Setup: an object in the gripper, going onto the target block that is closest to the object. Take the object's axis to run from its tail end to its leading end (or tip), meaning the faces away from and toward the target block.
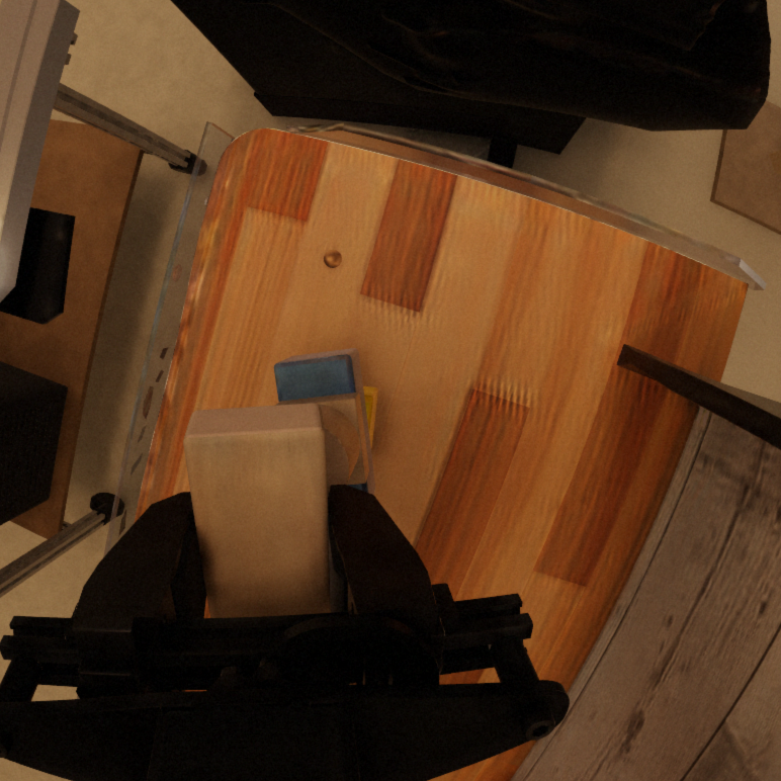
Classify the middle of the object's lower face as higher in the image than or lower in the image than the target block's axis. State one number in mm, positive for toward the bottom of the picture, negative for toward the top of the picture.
2.6

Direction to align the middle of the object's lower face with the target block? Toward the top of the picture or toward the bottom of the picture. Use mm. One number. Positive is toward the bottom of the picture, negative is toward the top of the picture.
-2.6

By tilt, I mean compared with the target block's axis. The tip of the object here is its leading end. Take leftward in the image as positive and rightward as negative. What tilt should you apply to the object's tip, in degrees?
-14°

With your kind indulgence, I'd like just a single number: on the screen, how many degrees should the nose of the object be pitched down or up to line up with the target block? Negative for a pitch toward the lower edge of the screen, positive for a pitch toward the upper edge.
-13°

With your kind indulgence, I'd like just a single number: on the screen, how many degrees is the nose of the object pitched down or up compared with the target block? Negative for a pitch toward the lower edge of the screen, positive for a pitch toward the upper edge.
+13°

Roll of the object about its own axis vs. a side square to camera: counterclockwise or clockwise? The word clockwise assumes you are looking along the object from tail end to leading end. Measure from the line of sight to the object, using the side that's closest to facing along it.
Counterclockwise

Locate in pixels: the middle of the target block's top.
[301, 467]

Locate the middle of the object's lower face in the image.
[265, 520]

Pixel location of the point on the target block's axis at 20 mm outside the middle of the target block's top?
[286, 486]

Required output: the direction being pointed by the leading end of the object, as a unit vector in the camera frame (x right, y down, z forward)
[0.00, -0.37, 0.93]

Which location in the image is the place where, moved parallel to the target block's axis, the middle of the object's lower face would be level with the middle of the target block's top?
[298, 475]

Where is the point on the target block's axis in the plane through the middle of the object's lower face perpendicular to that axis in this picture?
[268, 511]
